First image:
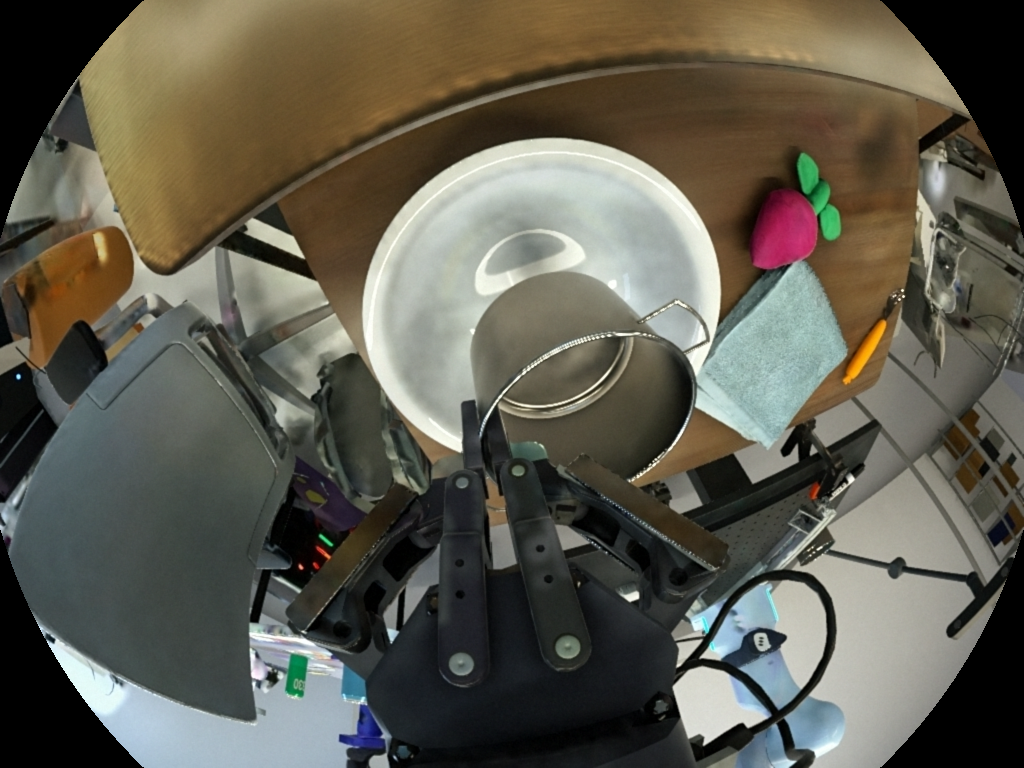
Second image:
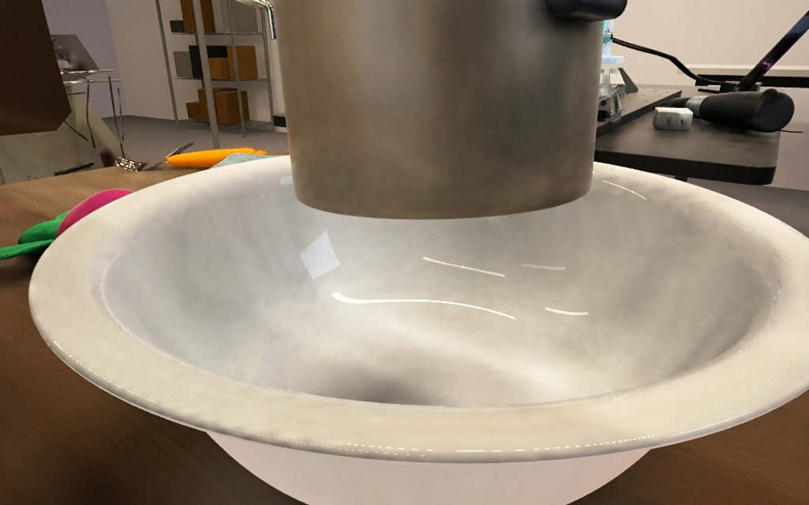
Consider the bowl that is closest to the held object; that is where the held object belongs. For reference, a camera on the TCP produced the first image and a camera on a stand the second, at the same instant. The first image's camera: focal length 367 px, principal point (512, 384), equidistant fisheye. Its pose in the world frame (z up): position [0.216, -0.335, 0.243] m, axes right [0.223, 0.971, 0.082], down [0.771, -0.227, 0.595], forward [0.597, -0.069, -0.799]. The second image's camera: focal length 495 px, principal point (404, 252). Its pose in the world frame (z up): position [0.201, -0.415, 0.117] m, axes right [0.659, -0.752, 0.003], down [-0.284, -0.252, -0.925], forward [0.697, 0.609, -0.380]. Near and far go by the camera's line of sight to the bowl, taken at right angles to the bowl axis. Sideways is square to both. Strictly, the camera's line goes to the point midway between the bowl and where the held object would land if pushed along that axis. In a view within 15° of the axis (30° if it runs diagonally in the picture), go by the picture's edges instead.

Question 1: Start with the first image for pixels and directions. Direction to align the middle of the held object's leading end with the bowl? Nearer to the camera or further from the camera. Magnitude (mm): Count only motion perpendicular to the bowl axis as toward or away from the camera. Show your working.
The first image: leading end at (553, 348), bowl at (555, 337)
The second image: leading end at (439, 187), bowl at (427, 207)
Let g be the gap along the axis, d the offset away from the first image's camera, and s the offset to the right in the first image
s ≈ -2.9 mm
In the first image it looks 5.4 mm out along the axis: 0.52 g + 0.85 d + 0.01 s = 5.4
In the second image it looks 6.3 mm out along the axis: 0.96 g + 0.25 d + 0.15 s = 6.3
Solving: g = 6.4 mm, d = 2.5 mm
Final answer: nearer, 2.5 mm

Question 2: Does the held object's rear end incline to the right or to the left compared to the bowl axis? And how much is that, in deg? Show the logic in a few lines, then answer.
Leading end at (553, 348)
50 mm back along its center line: (583, 409)
If it were straight, that would be at (573, 409)
The difference has a component of 9.6 px to the right
At about 2.3 px/mm, that's 9.6 / 2.3 = 4.2 mm
Its rear end leans asin(4.2 / 50) = 5° that way, so its leading end points to the left
Final answer: right, 5°

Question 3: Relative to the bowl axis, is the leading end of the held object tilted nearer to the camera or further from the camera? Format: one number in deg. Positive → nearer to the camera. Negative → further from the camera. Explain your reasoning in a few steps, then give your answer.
Leading end at (553, 348)
50 mm back along its center line: (583, 409)
If it were straight, that would be at (573, 409)
The difference has a component of 4.1 px further from the camera
At about 1.68 px/mm, that's 4.1 / 1.68 = 2.4 mm
Its rear end leans asin(2.4 / 50) = 3° that way, so its leading end points nearer to the camera
Final answer: 3

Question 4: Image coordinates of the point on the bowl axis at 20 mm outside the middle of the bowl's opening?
(562, 356)

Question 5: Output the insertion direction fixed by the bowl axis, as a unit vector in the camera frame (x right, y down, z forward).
[-0.08, -0.60, 0.80]

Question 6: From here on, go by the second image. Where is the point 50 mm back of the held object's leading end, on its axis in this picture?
(436, 14)

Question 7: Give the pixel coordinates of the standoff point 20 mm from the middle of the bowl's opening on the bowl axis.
(428, 144)

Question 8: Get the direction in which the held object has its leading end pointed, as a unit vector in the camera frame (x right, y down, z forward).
[0.04, 0.95, 0.30]

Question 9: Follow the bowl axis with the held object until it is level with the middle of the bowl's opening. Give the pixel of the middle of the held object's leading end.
(439, 207)

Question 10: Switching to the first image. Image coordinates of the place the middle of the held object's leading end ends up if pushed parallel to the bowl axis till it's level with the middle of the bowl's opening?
(551, 342)

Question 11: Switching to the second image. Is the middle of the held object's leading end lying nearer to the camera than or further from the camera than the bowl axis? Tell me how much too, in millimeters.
further, 0.7 mm
